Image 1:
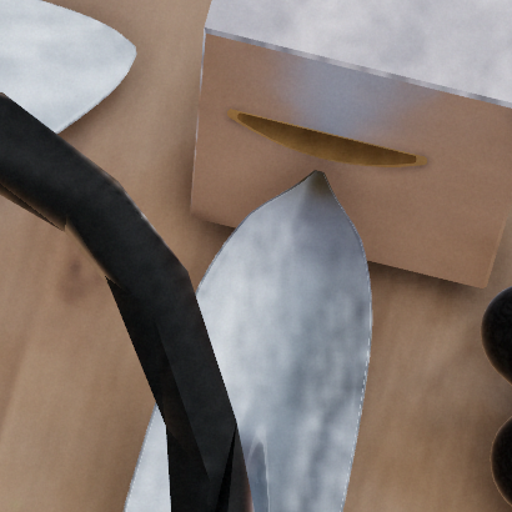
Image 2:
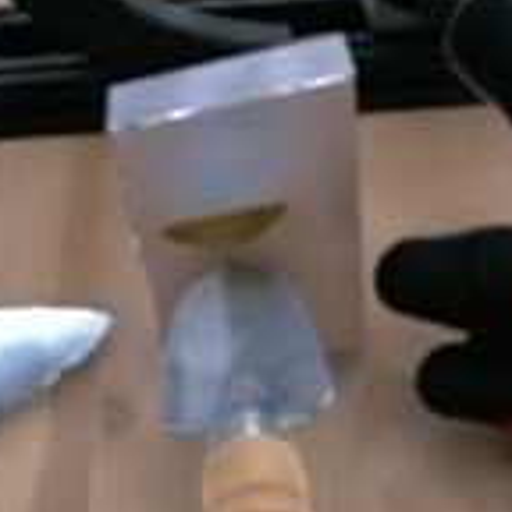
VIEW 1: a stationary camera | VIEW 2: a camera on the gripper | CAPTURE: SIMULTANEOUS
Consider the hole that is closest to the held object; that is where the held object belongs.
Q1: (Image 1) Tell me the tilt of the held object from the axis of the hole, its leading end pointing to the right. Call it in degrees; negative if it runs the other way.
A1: 0
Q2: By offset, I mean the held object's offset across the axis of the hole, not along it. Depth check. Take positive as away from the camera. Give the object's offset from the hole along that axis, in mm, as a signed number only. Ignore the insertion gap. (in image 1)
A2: +6.4
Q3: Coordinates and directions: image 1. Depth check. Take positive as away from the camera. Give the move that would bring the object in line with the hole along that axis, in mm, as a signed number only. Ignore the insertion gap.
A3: -6.4
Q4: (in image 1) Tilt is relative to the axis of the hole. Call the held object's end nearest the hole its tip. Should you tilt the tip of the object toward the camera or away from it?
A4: toward
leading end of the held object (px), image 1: (319, 171)
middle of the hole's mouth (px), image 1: (325, 146)
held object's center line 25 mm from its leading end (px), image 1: (284, 307)
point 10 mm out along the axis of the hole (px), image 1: (310, 202)
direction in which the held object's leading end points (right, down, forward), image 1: [0.20, -0.84, 0.50]
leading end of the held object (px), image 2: (229, 259)
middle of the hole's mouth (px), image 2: (225, 231)
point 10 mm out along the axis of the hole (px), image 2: (227, 255)
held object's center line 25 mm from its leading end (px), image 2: (234, 313)
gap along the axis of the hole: 1.4 mm
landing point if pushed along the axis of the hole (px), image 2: (228, 256)
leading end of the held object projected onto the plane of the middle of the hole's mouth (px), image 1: (321, 163)
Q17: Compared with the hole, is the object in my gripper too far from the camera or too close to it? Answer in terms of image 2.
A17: It's too far from the camera.
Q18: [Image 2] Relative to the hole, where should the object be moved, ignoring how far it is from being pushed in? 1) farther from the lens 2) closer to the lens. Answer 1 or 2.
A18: 2
